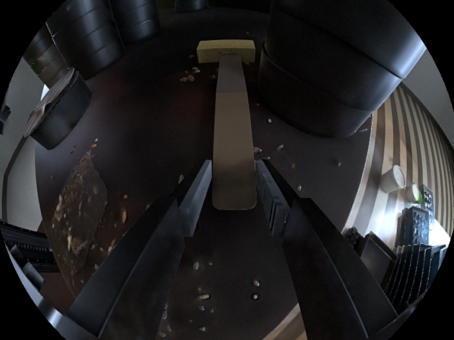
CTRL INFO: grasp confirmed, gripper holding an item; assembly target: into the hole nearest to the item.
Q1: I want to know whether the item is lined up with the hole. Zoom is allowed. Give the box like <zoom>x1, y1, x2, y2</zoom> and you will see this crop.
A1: <zoom>180, 30, 280, 130</zoom>
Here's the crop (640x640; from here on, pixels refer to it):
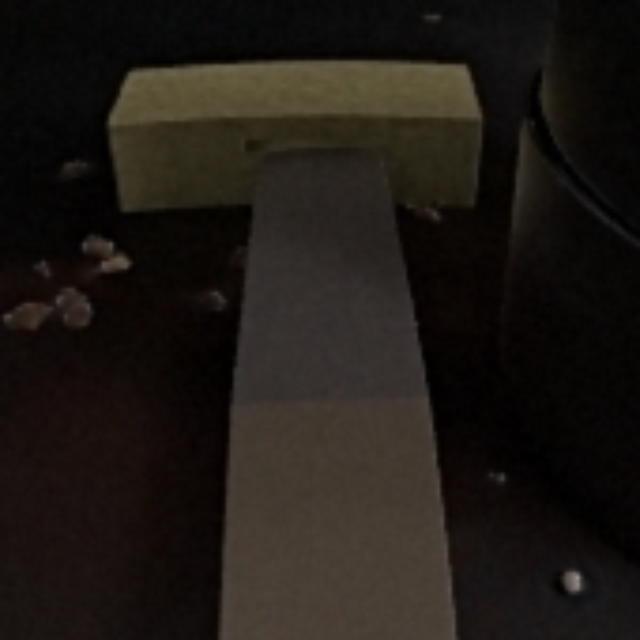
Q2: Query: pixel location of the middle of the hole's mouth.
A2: (306, 144)
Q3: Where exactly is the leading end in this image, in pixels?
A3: (320, 149)
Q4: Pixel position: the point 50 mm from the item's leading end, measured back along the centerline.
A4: (323, 231)
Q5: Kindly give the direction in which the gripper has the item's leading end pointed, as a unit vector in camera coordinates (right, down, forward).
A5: [0.00, -0.88, 0.48]
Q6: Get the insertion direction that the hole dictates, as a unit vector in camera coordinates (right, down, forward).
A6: [0.02, -0.92, 0.40]
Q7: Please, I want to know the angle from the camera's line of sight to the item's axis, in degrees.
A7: 20 deg
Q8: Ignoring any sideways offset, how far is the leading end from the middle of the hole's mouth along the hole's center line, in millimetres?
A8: 2 mm
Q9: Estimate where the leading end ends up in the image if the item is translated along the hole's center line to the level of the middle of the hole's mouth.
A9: (320, 145)
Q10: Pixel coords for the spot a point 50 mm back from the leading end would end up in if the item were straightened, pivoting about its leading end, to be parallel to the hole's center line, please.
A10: (319, 248)
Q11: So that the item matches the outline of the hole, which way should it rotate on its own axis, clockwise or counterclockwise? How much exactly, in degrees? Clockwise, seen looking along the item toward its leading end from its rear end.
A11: clockwise, 2 deg
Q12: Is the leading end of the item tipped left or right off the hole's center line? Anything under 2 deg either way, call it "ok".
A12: ok
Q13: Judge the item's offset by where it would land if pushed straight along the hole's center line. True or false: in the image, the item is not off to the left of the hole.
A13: True
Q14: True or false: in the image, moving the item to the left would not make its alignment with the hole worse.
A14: True
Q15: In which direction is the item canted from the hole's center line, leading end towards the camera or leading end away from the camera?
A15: away
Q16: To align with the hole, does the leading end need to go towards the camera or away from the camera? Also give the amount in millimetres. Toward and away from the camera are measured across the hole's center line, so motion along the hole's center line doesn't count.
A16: 0 mm
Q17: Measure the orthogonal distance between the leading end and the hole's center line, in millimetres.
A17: 3 mm
